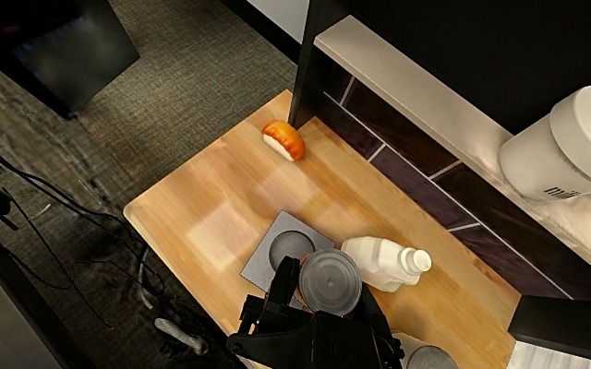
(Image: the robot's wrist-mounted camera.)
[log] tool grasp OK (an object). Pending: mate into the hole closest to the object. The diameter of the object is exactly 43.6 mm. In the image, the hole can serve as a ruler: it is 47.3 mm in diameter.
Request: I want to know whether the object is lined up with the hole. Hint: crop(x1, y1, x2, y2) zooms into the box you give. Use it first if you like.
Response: crop(210, 169, 410, 369)
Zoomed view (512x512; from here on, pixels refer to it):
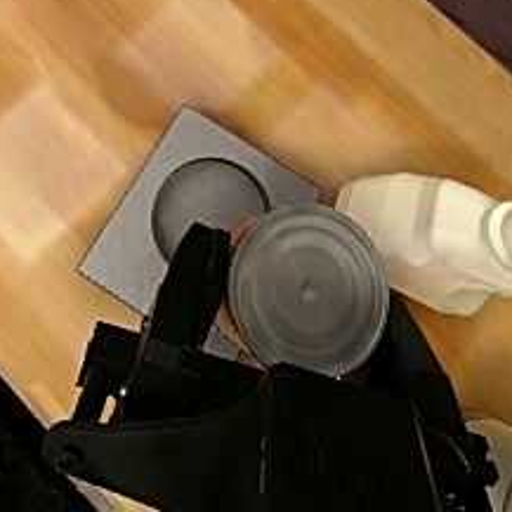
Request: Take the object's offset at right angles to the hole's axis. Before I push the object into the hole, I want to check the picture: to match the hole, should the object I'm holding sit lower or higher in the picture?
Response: higher
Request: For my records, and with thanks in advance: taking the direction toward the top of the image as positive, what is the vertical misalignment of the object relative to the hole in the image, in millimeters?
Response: -23 mm
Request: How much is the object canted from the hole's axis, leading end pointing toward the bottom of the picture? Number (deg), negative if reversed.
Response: 0
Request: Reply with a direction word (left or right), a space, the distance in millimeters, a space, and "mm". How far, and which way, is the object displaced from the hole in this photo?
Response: right 16 mm
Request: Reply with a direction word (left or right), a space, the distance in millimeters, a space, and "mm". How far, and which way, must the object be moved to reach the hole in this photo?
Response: left 16 mm
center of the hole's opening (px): (212, 218)
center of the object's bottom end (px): (261, 282)
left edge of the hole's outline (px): (151, 217)
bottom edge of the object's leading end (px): (263, 350)
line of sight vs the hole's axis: 8 degrees
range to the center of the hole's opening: 23.5 cm
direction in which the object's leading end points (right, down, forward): [-0.15, 0.36, 0.92]
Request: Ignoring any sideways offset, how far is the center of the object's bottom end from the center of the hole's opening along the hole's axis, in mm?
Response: Hard to tell when looking along the axis: about 8 to 32 mm. A side view would help.
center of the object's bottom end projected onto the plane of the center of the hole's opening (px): (254, 281)
